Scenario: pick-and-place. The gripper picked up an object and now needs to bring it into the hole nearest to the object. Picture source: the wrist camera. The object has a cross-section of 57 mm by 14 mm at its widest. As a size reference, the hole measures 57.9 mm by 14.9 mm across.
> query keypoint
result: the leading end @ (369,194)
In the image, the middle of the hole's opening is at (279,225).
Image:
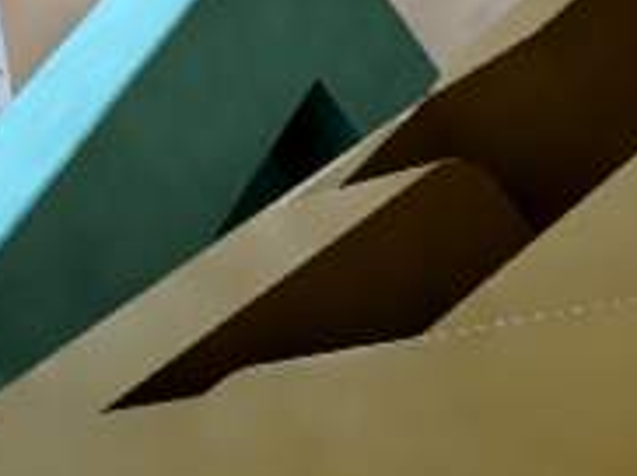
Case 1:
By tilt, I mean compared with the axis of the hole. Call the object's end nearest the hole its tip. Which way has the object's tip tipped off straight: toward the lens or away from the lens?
Away from the lens, by 10°.

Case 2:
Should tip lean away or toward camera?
toward

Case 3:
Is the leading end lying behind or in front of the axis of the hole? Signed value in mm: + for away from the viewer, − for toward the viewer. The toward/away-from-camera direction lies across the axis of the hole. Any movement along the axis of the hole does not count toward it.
10.6

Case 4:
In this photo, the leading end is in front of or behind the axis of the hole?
behind

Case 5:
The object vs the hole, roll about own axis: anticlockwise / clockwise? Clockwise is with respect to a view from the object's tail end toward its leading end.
clockwise

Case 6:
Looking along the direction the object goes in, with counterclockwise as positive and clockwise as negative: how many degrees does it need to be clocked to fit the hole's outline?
13°

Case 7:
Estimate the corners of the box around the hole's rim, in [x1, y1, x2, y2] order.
[165, 77, 373, 398]

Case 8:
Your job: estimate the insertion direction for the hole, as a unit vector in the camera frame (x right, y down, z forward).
[-0.75, 0.33, 0.57]

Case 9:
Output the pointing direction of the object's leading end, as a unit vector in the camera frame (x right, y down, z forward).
[-0.69, 0.18, 0.70]

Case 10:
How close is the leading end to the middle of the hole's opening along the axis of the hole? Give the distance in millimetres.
8.7 mm

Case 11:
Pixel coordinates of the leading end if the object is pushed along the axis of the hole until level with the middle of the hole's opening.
(322,215)

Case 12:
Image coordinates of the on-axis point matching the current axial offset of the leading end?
(326,204)
